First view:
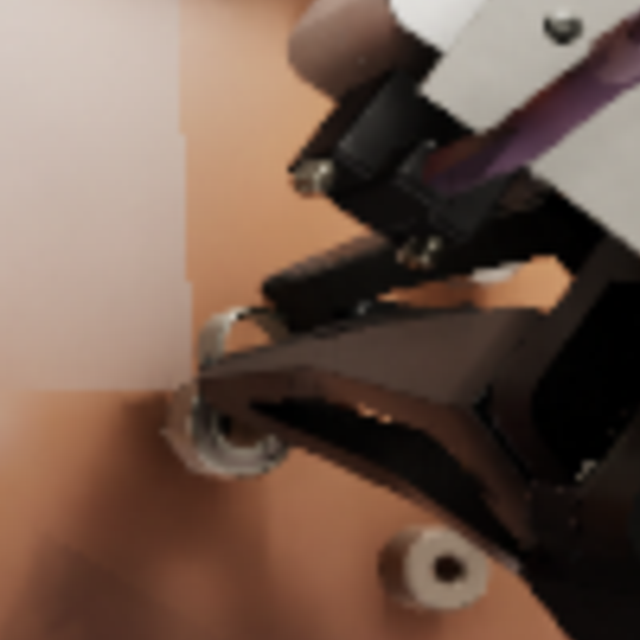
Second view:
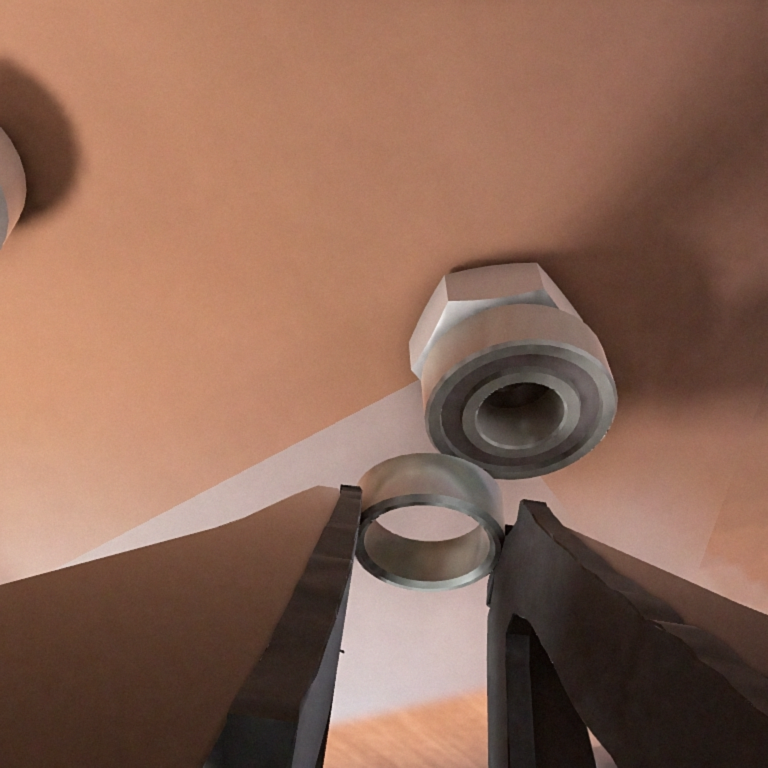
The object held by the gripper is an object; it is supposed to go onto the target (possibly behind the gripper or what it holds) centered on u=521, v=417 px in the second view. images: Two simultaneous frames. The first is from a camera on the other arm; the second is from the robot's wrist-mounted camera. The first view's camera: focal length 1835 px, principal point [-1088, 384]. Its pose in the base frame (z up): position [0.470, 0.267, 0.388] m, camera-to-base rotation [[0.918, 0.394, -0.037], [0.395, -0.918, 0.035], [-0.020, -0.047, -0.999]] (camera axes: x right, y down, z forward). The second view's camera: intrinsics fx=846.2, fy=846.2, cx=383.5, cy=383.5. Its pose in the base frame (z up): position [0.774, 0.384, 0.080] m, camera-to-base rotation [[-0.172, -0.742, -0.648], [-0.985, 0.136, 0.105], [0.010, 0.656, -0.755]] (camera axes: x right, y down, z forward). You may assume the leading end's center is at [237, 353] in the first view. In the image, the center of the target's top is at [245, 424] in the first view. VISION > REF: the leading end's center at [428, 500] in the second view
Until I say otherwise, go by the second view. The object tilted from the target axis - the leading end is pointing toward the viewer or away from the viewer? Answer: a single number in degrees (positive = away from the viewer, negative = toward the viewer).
-0.8
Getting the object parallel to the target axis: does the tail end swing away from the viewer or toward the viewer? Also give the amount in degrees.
Toward, 0.8°
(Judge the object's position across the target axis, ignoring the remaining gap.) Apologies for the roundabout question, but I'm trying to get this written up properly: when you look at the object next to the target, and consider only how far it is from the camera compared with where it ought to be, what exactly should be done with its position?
Move it closer to the camera
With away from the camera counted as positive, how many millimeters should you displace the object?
-8.7 mm
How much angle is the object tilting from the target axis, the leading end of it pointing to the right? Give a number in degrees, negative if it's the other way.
+4.6
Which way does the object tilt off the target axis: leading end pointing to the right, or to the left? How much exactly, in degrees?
Right, 4.6°
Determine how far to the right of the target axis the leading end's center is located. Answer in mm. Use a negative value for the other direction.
-11.6
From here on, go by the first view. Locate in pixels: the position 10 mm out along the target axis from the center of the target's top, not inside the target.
[280, 423]
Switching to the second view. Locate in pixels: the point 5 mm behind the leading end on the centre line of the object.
[426, 534]
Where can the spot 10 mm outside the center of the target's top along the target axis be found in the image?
[533, 484]
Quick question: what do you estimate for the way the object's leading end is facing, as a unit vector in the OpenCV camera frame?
[0.07, -0.67, 0.74]
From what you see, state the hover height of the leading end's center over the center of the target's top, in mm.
3.0 mm
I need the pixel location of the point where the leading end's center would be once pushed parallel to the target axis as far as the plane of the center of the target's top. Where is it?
[426, 481]
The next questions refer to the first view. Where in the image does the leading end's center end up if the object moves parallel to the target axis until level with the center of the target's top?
[227, 354]
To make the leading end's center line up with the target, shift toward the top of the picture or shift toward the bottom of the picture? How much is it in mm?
Down, 14.4 mm
